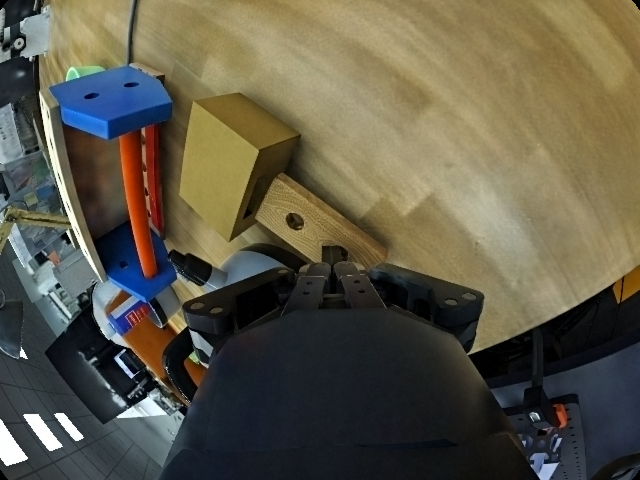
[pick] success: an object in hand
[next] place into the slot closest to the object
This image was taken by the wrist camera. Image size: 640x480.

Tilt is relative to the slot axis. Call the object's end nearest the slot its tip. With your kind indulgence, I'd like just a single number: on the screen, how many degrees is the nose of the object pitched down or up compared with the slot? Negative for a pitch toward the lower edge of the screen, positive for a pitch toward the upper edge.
-4°

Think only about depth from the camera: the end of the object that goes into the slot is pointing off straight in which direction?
Toward the camera

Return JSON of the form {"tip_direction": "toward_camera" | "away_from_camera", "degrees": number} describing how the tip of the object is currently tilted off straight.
{"tip_direction": "toward_camera", "degrees": 7}

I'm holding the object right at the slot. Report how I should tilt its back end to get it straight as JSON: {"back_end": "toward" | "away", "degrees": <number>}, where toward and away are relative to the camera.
{"back_end": "toward", "degrees": 7}

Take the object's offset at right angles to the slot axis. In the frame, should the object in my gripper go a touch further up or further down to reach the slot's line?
down

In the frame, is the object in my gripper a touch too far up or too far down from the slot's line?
up
